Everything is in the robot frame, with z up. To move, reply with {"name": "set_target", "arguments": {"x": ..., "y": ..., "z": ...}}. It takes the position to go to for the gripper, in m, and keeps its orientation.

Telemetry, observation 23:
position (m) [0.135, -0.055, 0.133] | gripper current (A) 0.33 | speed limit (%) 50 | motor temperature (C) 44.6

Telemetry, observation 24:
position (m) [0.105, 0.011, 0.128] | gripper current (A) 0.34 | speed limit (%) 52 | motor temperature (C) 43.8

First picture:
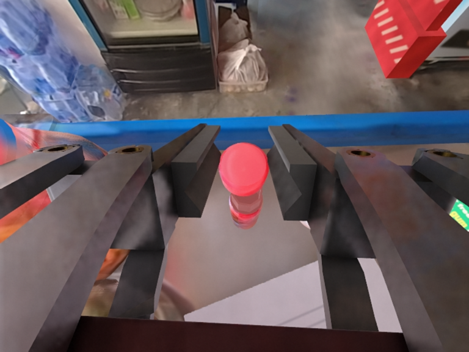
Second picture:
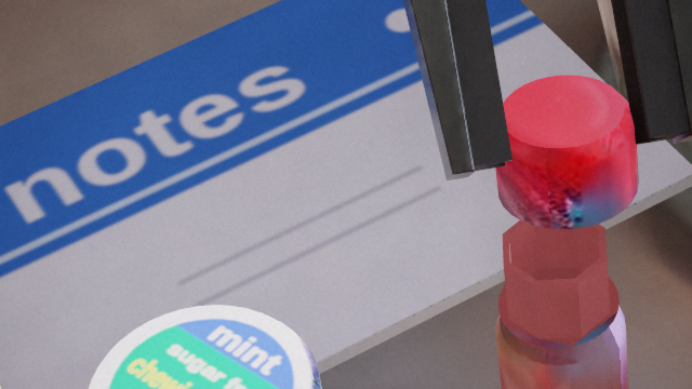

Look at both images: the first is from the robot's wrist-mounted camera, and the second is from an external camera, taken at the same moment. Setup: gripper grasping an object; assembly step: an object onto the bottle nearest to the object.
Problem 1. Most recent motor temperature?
43.8 C
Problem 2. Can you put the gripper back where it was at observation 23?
{"name": "set_target", "arguments": {"x": 0.135, "y": -0.055, "z": 0.133}}
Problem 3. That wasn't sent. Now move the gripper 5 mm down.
{"name": "set_target", "arguments": {"x": 0.105, "y": 0.011, "z": 0.123}}
